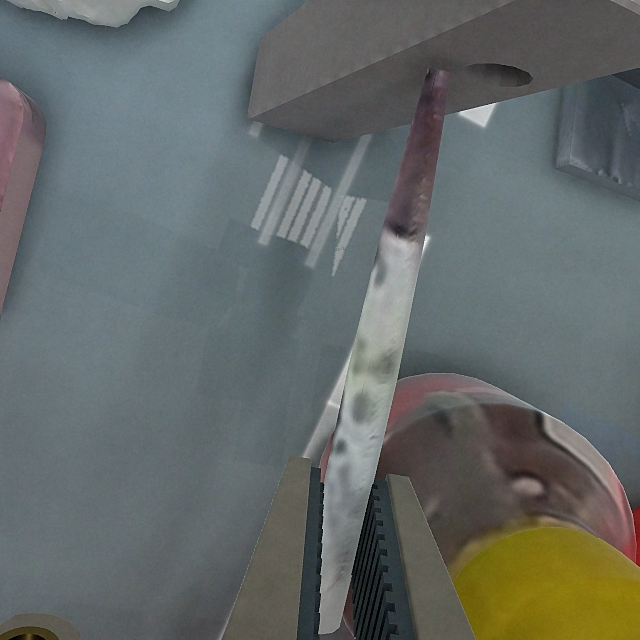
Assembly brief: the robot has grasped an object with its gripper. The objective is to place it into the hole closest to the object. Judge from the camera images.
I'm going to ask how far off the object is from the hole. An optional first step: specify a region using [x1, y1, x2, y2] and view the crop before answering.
[320, 0, 610, 290]
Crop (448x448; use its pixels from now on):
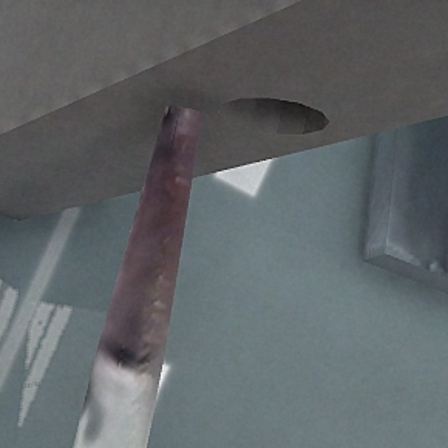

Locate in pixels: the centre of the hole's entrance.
(273, 116)

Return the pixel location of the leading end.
(184, 110)

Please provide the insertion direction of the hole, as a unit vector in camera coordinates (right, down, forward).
[0.18, -0.98, -0.07]

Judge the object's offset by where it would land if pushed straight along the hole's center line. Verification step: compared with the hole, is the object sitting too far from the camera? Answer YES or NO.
NO

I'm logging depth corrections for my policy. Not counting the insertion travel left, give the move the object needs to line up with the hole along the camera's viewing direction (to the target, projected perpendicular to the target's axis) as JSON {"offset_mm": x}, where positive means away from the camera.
{"offset_mm": 3}

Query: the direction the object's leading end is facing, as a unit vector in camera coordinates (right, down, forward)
[0.19, -0.96, -0.22]

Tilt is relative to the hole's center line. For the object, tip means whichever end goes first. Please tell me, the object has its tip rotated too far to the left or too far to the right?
Too far to the right.

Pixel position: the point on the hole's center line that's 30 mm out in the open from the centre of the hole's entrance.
(216, 403)

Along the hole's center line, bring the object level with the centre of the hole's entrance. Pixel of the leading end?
(186, 97)

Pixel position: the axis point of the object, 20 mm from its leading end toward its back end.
(140, 305)

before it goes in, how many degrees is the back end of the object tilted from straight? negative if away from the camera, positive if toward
-8°

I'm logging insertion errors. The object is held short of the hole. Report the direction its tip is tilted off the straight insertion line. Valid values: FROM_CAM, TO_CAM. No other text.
TO_CAM
